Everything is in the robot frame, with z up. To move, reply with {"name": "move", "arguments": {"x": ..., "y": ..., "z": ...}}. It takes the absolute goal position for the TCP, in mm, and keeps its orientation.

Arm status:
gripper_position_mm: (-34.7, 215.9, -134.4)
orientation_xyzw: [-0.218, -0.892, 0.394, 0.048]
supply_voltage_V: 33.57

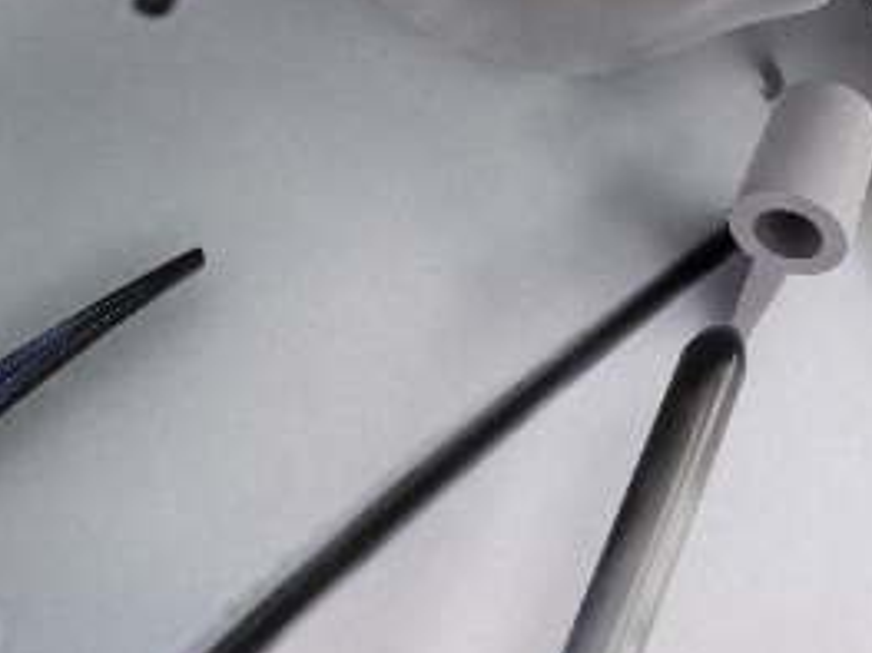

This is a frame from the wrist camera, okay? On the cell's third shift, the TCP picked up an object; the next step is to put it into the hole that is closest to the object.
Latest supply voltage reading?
33.57 V
